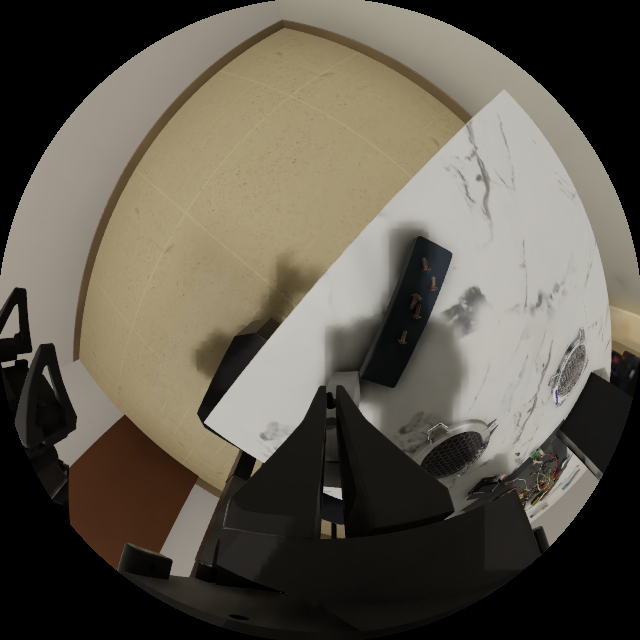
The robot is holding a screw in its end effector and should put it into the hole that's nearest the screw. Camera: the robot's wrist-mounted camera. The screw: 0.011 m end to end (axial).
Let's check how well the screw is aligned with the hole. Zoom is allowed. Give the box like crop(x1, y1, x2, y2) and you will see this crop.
crop(270, 370, 370, 470)
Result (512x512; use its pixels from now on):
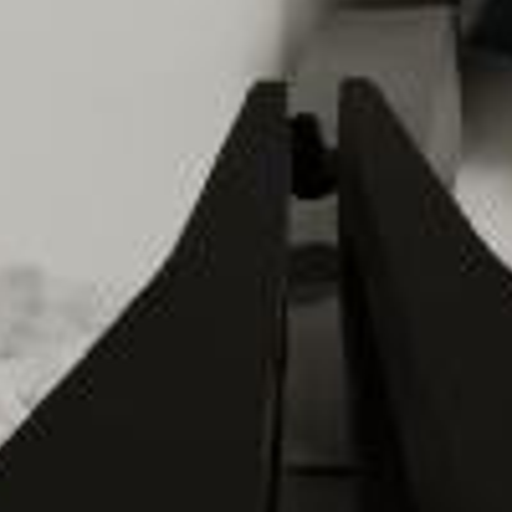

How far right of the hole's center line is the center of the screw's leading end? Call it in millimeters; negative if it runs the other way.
2.7

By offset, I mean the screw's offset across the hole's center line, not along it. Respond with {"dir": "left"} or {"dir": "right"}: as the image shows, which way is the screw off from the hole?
{"dir": "right"}

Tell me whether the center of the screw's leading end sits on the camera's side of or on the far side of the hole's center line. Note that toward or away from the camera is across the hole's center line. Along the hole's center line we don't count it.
Camera's side

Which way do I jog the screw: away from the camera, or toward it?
away

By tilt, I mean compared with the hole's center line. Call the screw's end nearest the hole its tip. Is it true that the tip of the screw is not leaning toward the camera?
Yes
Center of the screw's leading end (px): (314, 179)
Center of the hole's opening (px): (304, 272)
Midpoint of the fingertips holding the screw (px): (311, 122)
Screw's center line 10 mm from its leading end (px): (302, 123)
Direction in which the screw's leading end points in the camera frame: [0.15, 0.82, 0.56]
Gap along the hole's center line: 18.7 mm
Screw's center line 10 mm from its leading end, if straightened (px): (301, 99)
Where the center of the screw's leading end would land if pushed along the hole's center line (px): (335, 309)
